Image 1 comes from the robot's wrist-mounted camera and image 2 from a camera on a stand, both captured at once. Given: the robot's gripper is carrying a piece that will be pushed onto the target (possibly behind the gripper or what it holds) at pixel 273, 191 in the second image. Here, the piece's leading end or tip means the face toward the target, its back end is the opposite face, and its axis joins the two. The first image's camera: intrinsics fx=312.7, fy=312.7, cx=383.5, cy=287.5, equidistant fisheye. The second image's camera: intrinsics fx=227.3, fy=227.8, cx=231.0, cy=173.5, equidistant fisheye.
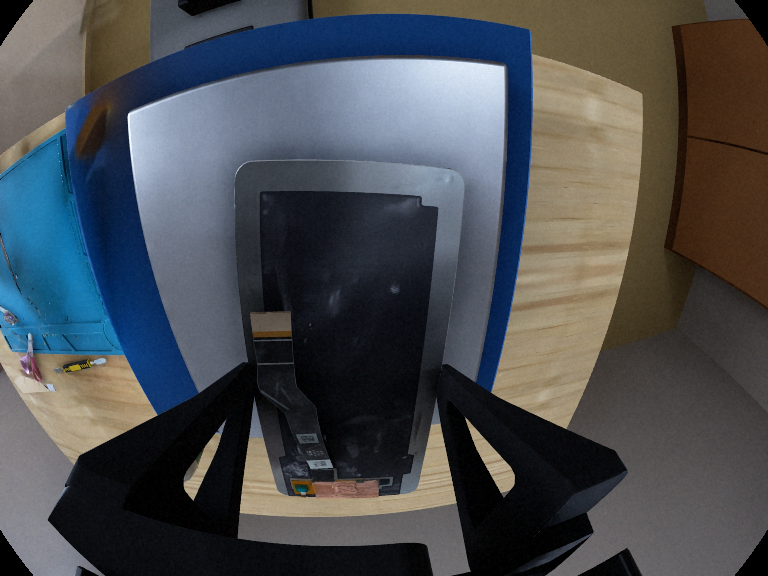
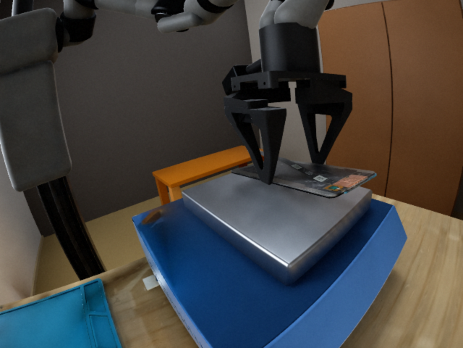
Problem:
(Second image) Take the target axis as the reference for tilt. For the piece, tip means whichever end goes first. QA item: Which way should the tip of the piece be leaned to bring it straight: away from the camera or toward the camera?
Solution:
The tip should be leaned 6° away from the camera.
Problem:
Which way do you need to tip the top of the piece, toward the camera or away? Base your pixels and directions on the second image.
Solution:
toward
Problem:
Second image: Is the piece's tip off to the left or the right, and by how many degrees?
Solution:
The right, 4°
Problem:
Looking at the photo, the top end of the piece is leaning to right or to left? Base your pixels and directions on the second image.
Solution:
left
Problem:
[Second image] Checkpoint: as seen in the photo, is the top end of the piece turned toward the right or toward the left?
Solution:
left
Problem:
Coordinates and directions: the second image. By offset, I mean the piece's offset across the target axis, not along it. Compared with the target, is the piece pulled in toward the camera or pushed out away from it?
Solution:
Pulled in
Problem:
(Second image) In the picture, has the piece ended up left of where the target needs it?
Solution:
No
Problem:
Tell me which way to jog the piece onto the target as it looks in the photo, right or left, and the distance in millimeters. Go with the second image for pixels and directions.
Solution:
Left, 24.4 millimeters
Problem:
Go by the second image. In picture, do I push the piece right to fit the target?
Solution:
No
